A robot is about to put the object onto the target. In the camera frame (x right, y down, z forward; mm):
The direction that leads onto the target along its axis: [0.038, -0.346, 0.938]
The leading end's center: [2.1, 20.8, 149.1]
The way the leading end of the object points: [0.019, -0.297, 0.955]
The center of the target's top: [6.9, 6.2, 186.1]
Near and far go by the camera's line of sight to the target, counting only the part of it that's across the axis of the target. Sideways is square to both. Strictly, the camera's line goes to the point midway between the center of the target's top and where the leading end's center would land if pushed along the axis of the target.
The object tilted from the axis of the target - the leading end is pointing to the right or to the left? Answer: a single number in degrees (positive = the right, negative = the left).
-1
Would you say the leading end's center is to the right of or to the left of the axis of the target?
left
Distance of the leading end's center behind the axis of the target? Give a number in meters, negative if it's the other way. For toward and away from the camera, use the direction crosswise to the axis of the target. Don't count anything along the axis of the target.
0.0009
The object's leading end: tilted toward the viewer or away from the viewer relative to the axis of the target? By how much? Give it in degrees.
3 degrees away
